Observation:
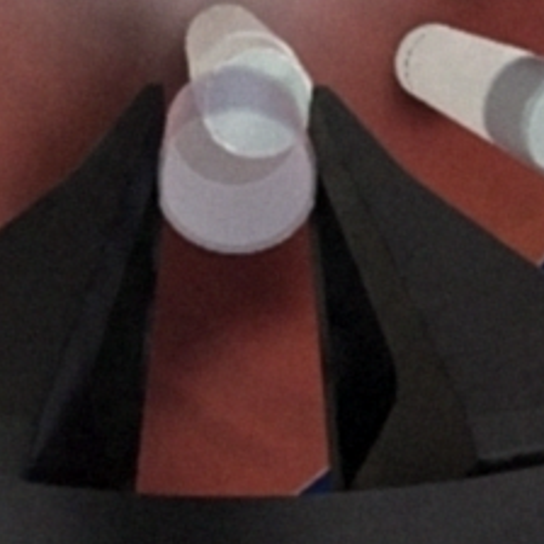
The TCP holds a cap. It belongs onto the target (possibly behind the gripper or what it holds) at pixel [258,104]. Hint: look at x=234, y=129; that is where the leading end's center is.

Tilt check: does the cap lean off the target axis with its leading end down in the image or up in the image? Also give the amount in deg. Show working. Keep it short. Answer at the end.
Leading end at x=234, y=129
20 mm back along its center line: x=236, y=172
If it were straight, that would be at x=246, y=161
The difference has a component of 11.5 px down in the image
At about 5.9 px/mm, that's 11.5 / 5.9 = 1.9 mm
Its tail end leans asin(1.9 / 20) = 5° that way, so its leading end points up in the image
So: up, 5°

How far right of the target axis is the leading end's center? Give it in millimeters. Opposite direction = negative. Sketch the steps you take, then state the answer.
Leading end at x=234, y=129, target at x=258, y=104
Gap along the axis ≈ 8.2 mm
Pushed straight on, it lands at x=231, y=118
Its miss has a component of 27.4 px left
Scale that way ≈ 5.06 px/mm
Offset = 27.4 / 5.06 = 5.4 mm
So: -5.4

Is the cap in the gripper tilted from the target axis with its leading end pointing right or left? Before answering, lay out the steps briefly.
Leading end at x=234, y=129
20 mm back along its center line: x=236, y=172
If it were straight, that would be at x=246, y=161
The difference has a component of 9.0 px left
At about 6.27 px/mm, that's 9.0 / 6.27 = 1.4 mm
Its tail end leans asin(1.4 / 20) = 4° that way, so its leading end points right
So: right

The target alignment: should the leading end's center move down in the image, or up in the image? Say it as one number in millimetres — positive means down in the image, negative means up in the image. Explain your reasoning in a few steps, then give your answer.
Leading end at x=234, y=129, target at x=258, y=104
Gap along the axis ≈ 8.2 mm
Pushed straight on, it lands at x=231, y=118
Its miss has a component of 14.1 px down in the image
Scale that way ≈ 4.9 px/mm
Offset = 14.1 / 4.9 = 2.9 mm
So: -2.9
